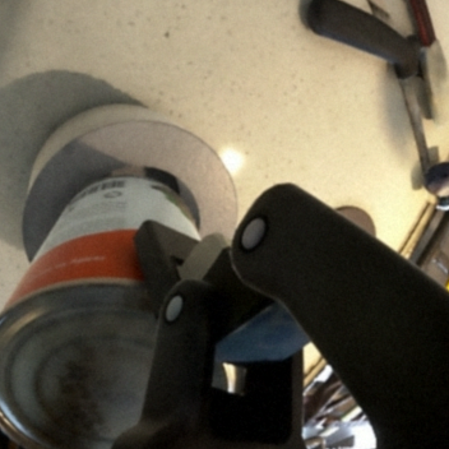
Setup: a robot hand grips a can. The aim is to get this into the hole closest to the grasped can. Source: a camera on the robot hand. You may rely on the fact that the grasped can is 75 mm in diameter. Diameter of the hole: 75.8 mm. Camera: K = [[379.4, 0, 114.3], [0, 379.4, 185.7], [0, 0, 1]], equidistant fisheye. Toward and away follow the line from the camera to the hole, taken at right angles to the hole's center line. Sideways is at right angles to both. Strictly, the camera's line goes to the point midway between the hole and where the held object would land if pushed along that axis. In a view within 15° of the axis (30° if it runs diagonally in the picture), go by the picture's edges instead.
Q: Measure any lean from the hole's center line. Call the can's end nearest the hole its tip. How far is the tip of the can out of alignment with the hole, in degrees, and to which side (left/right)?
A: 9 degrees, right
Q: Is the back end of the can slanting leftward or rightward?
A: It slants leftward.
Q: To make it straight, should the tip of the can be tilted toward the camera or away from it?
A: The tip should be tilted 10° toward the camera.
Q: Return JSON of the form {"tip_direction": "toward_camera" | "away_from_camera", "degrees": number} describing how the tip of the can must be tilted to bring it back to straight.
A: {"tip_direction": "toward_camera", "degrees": 10}
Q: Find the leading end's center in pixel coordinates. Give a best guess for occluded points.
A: (126, 244)
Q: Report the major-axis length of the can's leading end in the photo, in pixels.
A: 142 px
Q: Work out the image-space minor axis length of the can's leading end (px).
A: 131 px
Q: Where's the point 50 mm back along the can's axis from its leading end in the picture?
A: (121, 291)
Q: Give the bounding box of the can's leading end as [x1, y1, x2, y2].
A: [56, 174, 197, 305]
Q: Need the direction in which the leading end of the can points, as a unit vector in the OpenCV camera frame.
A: [0.06, -0.24, 0.97]
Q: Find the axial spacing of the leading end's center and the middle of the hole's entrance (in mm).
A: 12.5 mm
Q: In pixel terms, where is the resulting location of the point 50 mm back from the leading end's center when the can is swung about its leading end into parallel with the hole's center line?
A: (147, 301)
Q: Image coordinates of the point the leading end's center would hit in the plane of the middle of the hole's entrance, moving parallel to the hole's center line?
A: (122, 233)
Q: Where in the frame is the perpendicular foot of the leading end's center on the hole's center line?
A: (140, 242)
